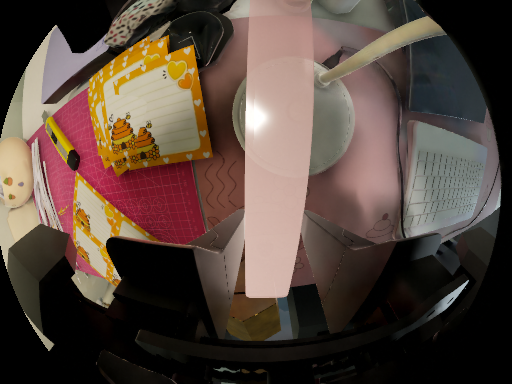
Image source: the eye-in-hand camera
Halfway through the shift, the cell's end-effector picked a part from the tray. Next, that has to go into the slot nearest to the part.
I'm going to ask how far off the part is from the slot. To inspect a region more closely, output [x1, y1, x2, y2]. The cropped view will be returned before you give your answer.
[200, 140, 410, 350]
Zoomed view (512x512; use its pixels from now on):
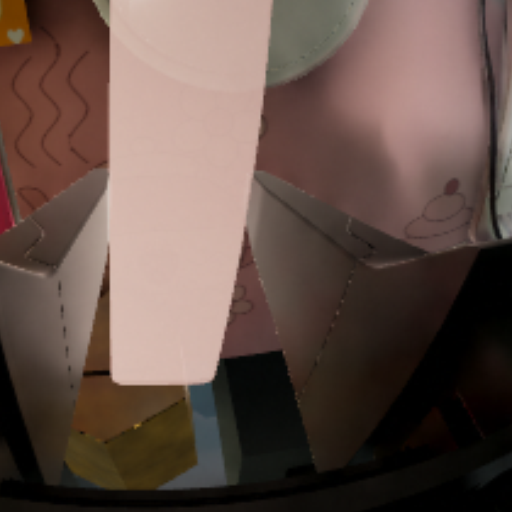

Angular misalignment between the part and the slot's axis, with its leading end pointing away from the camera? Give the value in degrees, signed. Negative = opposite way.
4

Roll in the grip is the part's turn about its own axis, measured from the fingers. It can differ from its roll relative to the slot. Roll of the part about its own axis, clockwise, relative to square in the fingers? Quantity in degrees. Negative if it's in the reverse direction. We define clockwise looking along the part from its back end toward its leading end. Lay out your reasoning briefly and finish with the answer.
Across its leading end, its midline runs from (112, 382) to (211, 380)
Square in the fingers, that would run from (112, 382) to (211, 381)
So it's rolled about 1° counterclockwise
So: -1

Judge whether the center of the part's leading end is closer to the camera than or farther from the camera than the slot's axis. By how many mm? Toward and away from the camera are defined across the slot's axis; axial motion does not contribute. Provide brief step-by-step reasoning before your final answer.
Leading end at (162, 382), slot at (108, 372)
Gap along the axis ≈ 3.0 mm
Pushed straight in, it lands at (163, 387)
Its miss has a component of 29.1 px closer to the camera
Scale that way ≈ 2.09 px/mm
Offset = 29.1 / 2.09 = 13.9 mm
So: closer, 13.9 mm

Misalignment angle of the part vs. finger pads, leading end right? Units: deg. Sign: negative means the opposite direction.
0
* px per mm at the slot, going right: 2.7
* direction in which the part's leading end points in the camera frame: [-0.02, 0.94, 0.35]
